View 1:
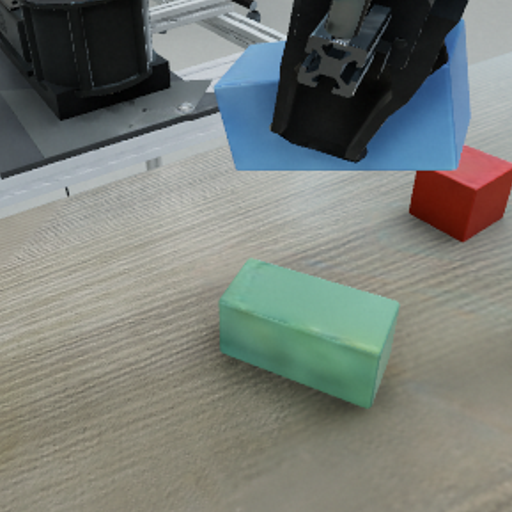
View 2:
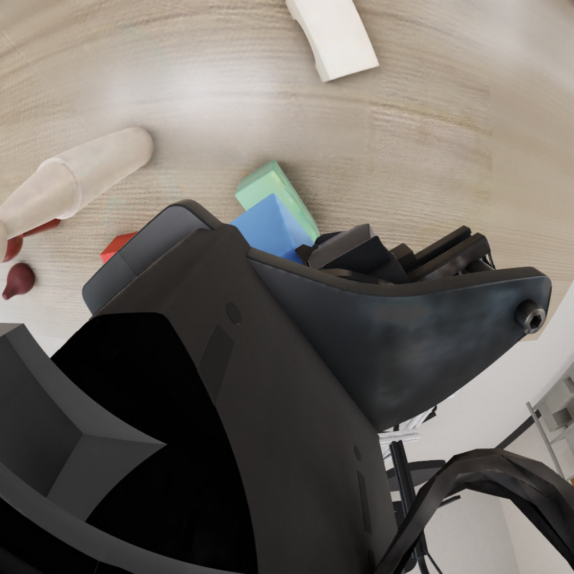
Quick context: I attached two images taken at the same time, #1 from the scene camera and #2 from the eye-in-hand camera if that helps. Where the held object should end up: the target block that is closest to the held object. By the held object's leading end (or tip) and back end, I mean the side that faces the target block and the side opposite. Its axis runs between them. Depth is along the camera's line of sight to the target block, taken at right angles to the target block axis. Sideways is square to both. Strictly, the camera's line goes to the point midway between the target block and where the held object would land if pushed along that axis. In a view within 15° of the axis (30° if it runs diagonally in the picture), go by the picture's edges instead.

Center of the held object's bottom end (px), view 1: [347, 146]
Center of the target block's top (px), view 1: [306, 300]
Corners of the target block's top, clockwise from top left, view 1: [248, 255], [401, 300], [380, 356], [217, 300]
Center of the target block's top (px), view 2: [280, 219]
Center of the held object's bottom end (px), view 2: [287, 264]
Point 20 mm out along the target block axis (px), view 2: [280, 234]
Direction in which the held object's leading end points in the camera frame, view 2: [-0.20, -0.70, 0.69]
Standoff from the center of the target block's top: 73 mm
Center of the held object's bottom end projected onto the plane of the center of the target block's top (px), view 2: [282, 199]
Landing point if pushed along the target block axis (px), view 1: [328, 324]
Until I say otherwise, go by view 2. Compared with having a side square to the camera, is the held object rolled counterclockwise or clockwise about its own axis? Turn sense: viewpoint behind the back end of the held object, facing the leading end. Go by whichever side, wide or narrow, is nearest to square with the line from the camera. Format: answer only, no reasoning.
Counterclockwise
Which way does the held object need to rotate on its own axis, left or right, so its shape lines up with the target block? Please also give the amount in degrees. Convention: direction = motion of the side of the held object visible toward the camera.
1.2° right
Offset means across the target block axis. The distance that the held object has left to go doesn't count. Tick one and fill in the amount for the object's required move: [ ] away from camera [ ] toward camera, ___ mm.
Away from camera, 13 mm
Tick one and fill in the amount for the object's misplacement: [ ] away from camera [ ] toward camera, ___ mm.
Toward camera, 13 mm
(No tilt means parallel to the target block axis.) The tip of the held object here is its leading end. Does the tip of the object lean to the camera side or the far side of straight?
It leans to the camera side, by 9.1°.
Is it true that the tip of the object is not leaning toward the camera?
No
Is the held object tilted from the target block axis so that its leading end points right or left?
Left
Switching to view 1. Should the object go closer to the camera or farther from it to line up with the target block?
Farther
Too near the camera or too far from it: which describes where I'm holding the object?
Too near the camera.
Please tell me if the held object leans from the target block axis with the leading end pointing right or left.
Right
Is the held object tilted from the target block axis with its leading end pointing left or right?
Right
